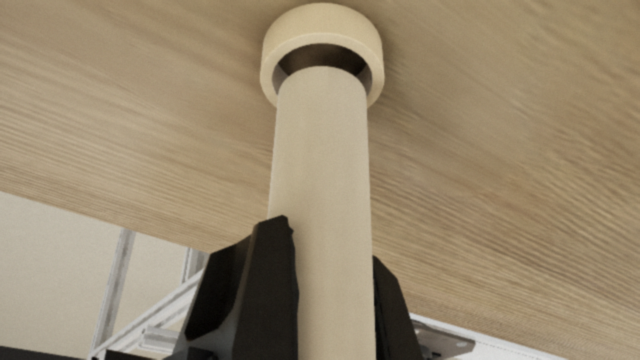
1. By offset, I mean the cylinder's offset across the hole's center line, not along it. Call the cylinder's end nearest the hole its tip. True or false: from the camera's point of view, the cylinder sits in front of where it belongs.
False

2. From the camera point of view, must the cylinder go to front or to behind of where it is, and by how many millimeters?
To front, 4 mm

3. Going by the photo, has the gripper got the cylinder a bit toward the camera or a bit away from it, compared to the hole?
A bit away from the camera, 4 mm.
